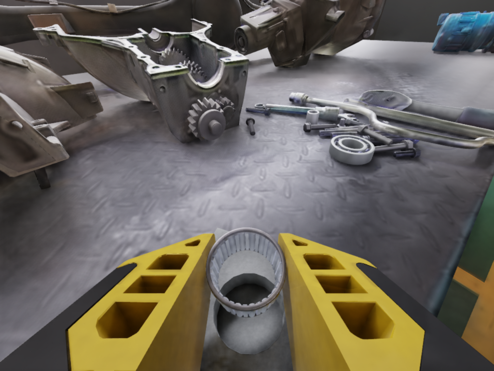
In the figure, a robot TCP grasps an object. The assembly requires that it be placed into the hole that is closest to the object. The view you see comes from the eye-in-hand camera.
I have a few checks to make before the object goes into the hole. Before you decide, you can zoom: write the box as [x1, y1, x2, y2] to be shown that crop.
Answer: [150, 171, 350, 371]
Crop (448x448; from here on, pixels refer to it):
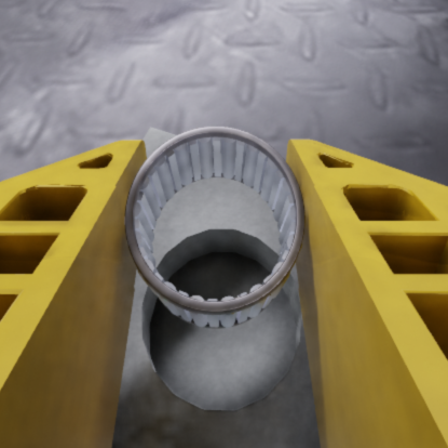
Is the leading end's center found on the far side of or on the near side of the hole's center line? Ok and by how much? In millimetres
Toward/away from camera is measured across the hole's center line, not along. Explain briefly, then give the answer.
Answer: Leading end at [216, 241], hole at [221, 307]
Gap along the axis ≈ 16.2 mm
Pushed straight in, it lands at [218, 272]
Its miss has a component of 34.9 px to the far side
Scale that way ≈ 4.65 px/mm
Offset = 34.9 / 4.65 = 7.5 mm
Final answer: far side, 7.5 mm
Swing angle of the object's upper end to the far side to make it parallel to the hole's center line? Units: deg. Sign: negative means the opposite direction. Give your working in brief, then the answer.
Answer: If it were straight, the object would be seen about 24° from end-on
It's seen about 15° from end-on
Its upper end leans 24 - 15 = 9° to the near side, so its leading end points to the far side
Final answer: 9
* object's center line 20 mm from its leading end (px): [214, 211]
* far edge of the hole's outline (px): [215, 228]
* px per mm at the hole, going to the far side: 4.9
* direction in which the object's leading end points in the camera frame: [0.02, 0.64, 0.77]
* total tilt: 10 degrees
